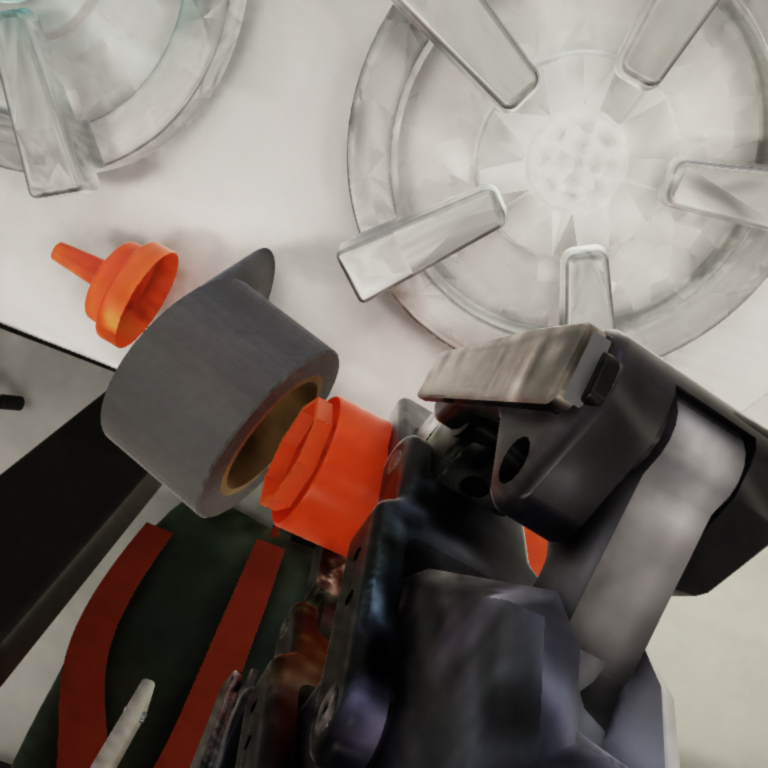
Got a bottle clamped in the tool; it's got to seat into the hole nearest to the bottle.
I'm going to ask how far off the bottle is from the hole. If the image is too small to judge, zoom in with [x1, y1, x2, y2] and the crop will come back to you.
[30, 210, 400, 580]
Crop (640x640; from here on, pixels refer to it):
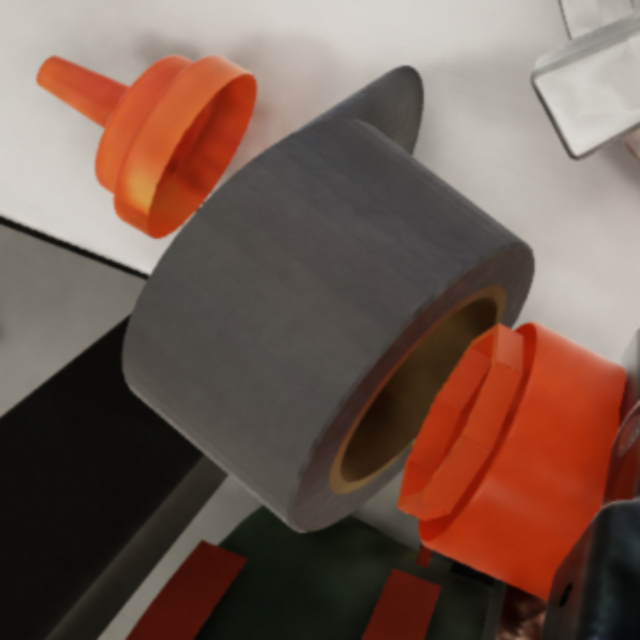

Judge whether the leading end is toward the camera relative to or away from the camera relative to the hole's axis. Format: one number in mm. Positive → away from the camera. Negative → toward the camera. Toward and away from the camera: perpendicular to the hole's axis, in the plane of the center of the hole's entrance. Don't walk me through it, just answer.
-19.5

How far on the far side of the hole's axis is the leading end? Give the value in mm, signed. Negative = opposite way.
-19.5

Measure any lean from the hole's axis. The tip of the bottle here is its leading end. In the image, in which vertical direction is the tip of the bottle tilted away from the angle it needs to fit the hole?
Down

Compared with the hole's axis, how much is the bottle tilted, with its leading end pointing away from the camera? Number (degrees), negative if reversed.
-25

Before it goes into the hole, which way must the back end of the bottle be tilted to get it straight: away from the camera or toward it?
The back end must be tilted 25° toward the camera.

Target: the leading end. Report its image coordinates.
(448, 414)

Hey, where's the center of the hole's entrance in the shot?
(422, 390)

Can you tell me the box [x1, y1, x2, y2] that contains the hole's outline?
[340, 297, 497, 482]

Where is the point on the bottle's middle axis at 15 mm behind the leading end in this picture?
(538, 460)

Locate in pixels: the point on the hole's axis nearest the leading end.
(471, 429)

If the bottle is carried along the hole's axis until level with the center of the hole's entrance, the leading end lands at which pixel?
(393, 370)

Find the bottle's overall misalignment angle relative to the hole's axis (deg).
27°
